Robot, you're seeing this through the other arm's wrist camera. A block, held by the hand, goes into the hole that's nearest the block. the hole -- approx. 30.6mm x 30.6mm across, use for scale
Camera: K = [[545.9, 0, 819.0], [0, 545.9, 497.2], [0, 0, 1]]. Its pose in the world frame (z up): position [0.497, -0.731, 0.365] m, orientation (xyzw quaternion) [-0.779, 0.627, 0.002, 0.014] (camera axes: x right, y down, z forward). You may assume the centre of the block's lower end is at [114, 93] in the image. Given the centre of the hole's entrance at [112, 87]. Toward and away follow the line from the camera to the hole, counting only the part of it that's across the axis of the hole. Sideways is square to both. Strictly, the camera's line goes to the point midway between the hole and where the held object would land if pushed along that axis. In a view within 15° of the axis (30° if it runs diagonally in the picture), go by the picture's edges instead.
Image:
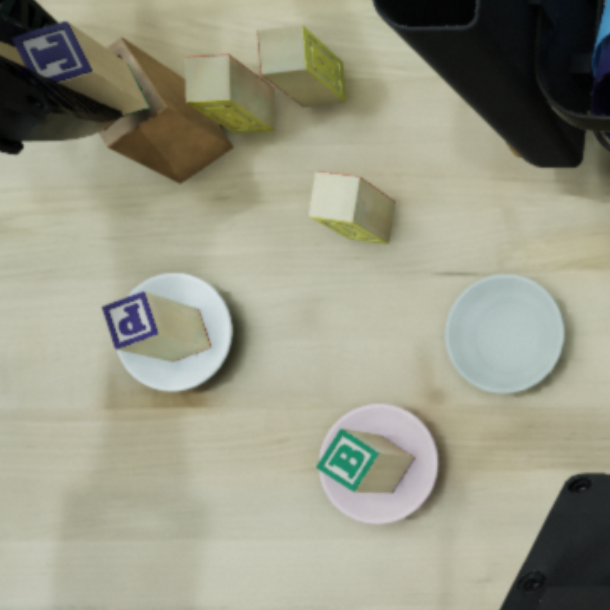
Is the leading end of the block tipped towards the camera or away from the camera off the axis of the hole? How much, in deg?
8.2 degrees away
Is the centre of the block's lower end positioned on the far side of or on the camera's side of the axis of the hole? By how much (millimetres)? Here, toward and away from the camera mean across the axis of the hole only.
18.0 mm to the camera's side
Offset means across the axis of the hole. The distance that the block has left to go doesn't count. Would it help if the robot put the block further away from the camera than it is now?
Yes
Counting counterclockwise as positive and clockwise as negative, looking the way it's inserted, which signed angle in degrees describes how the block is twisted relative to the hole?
-9.5°
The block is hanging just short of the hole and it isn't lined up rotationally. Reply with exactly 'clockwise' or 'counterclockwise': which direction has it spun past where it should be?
clockwise
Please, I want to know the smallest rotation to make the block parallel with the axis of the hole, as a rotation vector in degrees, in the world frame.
[-9, 0, 0]
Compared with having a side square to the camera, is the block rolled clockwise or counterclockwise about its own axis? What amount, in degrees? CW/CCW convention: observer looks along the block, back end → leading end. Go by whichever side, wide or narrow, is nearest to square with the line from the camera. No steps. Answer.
33.5 degrees clockwise
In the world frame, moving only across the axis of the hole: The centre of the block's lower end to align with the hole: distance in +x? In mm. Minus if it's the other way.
7.9
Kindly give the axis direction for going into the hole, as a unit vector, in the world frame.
[0.00, 0.00, -1.00]
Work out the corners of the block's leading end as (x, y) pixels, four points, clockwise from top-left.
[77, 78], [127, 62], [150, 108], [100, 124]
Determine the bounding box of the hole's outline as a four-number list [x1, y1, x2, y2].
[79, 54, 145, 121]
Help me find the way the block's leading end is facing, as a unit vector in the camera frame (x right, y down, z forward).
[-0.13, -0.01, 0.99]
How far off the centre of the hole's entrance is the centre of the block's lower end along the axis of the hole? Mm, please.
9.4 mm
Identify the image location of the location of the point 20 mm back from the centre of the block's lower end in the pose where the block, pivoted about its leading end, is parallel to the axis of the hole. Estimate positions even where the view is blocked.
[68, 66]
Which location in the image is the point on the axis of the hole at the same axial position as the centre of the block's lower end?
[91, 75]
